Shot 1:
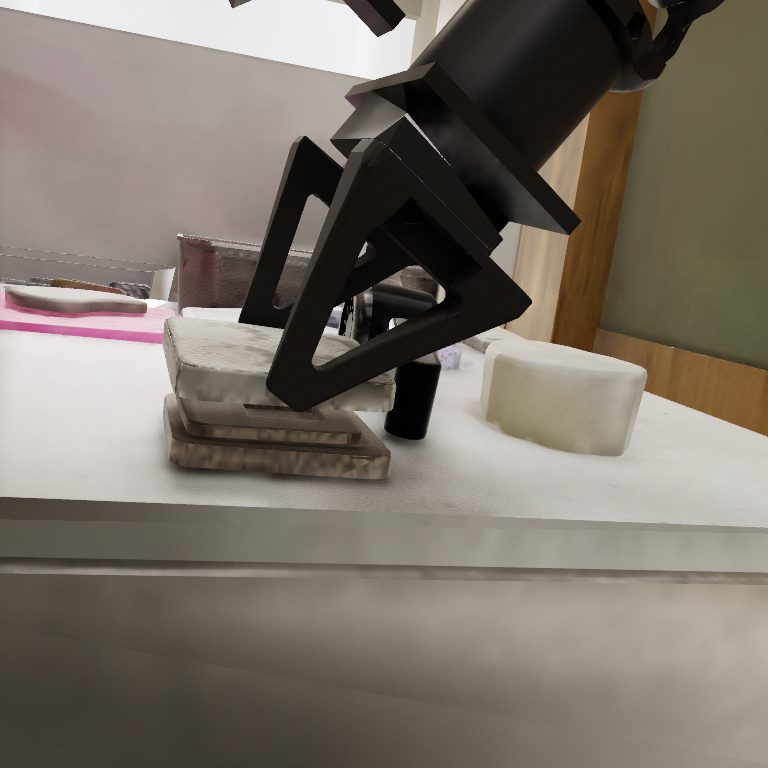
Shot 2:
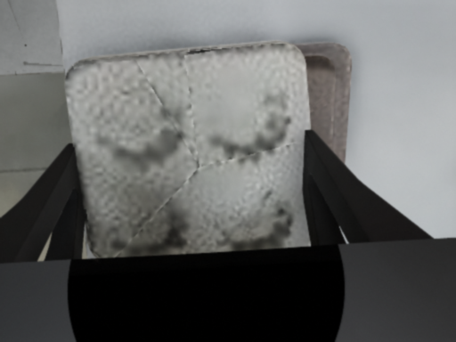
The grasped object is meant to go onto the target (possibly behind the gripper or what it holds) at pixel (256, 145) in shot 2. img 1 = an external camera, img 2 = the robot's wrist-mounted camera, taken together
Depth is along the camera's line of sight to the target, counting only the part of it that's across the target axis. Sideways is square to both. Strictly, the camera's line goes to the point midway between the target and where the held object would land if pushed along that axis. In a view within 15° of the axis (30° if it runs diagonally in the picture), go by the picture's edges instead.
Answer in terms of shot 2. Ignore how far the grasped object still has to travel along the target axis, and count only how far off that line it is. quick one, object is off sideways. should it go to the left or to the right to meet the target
to the right
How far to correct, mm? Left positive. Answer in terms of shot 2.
-23 mm
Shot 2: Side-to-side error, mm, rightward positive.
-23 mm
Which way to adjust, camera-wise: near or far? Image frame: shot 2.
Far.
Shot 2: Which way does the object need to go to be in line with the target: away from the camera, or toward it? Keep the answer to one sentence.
It needs to go away from the camera.
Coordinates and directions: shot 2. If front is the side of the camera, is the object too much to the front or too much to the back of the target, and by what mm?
Too much to the front, 12 mm.
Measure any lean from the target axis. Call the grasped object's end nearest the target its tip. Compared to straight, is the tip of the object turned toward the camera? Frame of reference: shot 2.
No
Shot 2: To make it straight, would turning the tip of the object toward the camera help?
Yes
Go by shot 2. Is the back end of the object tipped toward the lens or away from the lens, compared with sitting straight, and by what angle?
Toward the lens, 2°
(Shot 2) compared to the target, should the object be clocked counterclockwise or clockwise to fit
clockwise
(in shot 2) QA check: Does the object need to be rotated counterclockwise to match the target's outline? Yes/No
No
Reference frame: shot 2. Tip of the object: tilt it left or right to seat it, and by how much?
Left by 4°
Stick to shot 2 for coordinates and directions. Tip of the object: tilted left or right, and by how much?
Right by 4°
